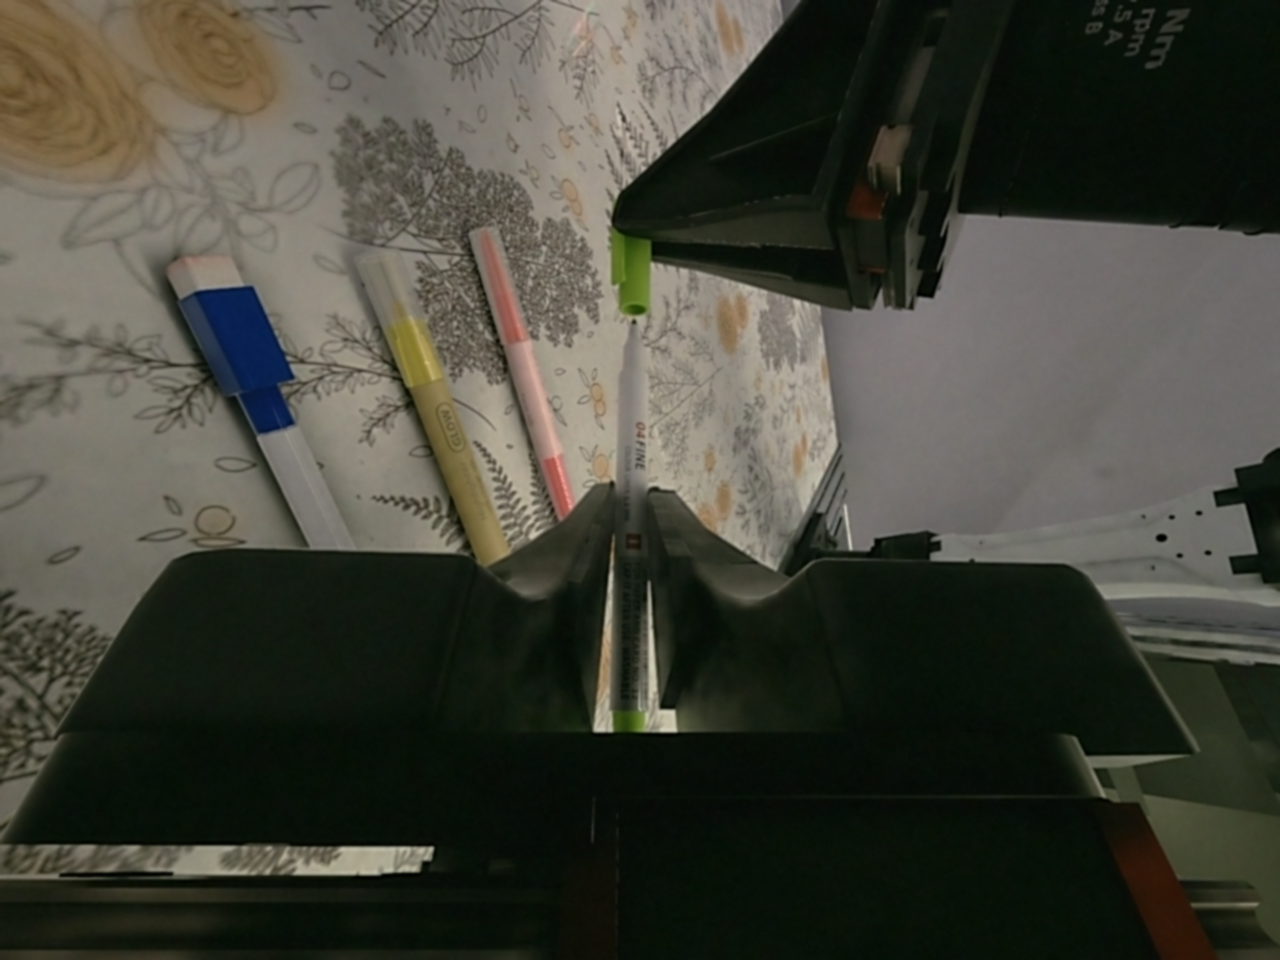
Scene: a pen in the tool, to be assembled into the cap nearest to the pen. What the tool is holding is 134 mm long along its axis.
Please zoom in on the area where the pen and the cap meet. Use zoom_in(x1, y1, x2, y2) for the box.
zoom_in(560, 260, 700, 400)
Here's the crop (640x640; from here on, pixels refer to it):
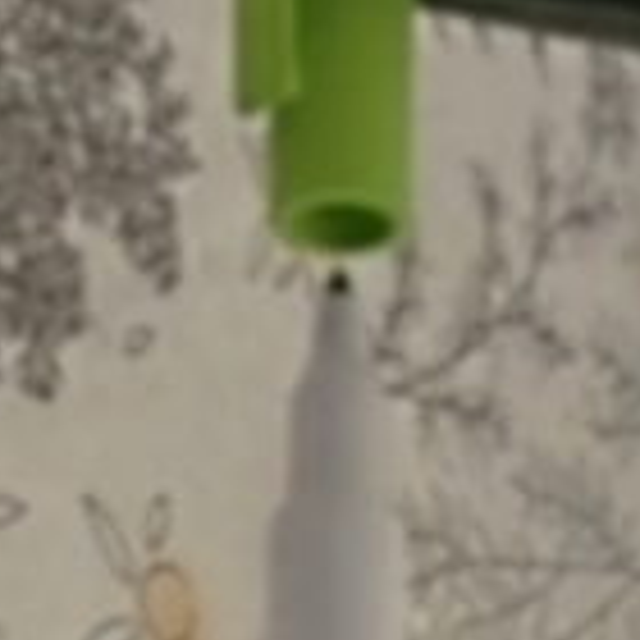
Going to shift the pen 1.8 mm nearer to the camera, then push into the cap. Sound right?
Not yet. That move goes the wrong way. Tilt the pen's back end 16° further from the camera, pivoting on its leading end. Move the pen 1.8 mm further from the camera. Then push it straight in.
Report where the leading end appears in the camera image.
[339, 269]
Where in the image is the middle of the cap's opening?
[340, 225]
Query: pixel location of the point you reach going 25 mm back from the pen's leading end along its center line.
[335, 546]
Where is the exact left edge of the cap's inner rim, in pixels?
[286, 225]
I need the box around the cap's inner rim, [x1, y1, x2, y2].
[287, 202, 393, 248]
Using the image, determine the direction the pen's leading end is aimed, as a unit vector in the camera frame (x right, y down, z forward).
[0.01, -0.93, 0.37]
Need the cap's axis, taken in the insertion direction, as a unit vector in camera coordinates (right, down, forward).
[0.01, -1.00, 0.10]
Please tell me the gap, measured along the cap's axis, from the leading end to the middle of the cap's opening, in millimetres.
4.3 mm
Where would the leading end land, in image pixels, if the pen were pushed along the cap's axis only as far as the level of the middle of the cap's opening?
[340, 215]
